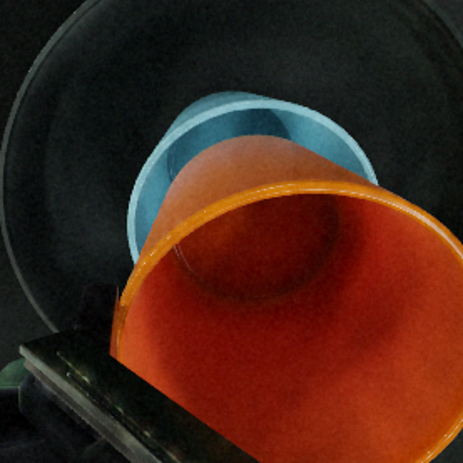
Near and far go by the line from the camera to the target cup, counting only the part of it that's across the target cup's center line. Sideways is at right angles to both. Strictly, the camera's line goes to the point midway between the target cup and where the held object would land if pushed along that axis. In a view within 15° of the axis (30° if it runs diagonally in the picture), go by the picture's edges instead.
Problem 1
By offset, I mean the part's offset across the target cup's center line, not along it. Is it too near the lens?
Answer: Yes
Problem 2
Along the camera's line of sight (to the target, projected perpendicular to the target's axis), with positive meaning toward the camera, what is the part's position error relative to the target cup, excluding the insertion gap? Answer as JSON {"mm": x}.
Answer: {"mm": 3}
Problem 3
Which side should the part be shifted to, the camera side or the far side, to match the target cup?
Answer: The far side, 3 mm.
